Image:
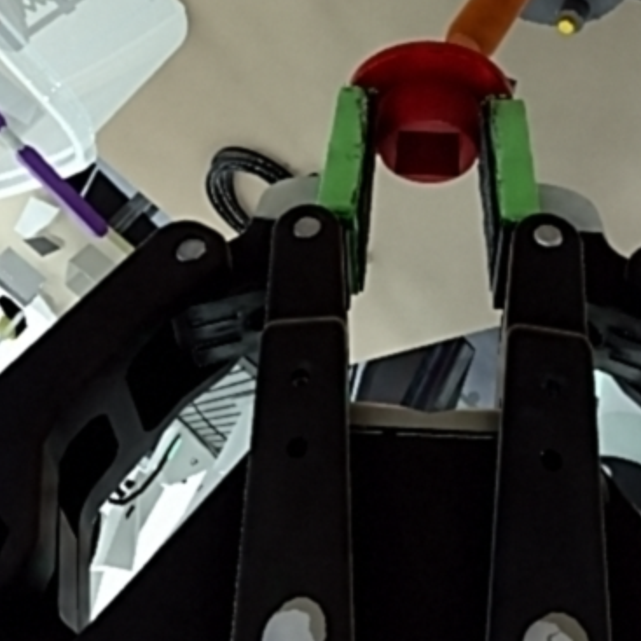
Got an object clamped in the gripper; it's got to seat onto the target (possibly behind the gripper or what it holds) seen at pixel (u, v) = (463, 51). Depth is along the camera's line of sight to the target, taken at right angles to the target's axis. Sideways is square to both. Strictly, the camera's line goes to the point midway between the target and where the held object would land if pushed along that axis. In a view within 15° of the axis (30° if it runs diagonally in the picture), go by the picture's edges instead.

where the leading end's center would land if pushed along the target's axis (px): [464, 51]
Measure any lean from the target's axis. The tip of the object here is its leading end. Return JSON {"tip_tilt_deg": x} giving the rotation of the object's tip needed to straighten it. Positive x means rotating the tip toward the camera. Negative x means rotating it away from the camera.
{"tip_tilt_deg": 10}
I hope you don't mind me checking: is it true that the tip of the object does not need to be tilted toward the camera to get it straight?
No
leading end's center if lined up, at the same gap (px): [428, 102]
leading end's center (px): [429, 102]
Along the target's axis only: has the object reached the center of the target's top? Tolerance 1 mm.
no
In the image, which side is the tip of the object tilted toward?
Left
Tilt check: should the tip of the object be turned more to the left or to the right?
right
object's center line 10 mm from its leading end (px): [428, 133]
